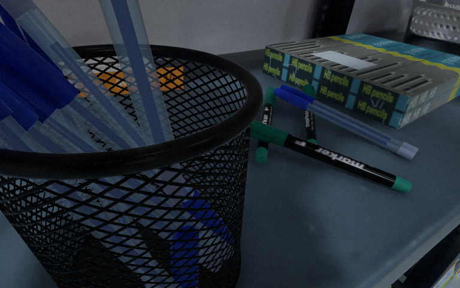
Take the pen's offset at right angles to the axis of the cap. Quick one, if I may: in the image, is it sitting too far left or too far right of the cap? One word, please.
left
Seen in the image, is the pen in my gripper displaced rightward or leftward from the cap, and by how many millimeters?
Leftward, 1.3 mm
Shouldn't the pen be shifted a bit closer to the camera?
No
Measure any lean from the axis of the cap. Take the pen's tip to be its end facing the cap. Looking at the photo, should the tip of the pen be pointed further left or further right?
It should be pointed further left.
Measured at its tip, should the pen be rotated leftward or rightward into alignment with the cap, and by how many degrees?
Leftward, 10°
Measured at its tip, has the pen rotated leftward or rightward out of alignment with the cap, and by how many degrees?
Rightward, 10°
